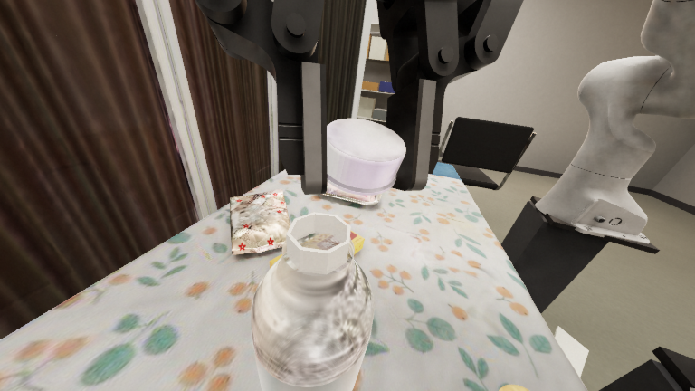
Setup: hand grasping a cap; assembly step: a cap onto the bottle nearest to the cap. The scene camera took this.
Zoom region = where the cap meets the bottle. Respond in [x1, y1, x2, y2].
[220, 70, 430, 280]
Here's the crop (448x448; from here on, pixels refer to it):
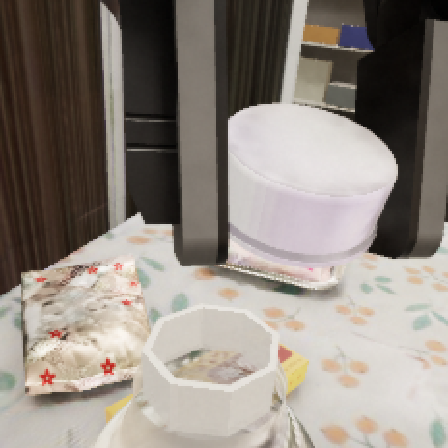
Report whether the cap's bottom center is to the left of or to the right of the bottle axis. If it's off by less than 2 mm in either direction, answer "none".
Right
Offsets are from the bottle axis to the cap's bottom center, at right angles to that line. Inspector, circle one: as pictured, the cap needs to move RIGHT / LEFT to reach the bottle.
Left
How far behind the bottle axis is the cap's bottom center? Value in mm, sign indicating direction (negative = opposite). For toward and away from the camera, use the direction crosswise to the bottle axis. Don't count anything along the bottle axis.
11.9
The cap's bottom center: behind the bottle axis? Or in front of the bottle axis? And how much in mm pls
Behind, 11.9 mm
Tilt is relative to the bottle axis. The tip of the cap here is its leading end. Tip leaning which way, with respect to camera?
Away from the camera.
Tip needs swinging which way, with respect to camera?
Toward the camera.
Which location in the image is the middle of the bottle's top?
(214, 341)
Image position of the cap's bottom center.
(293, 209)
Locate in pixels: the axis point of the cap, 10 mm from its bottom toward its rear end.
(305, 162)
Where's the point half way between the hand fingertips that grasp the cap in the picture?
(300, 217)
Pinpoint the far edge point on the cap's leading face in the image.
(295, 166)
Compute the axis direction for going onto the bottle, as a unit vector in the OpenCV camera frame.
[-0.12, 0.87, 0.47]
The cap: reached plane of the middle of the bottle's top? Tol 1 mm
No
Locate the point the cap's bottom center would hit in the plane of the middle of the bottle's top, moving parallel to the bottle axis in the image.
(277, 312)
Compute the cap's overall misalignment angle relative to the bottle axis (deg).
15.7°
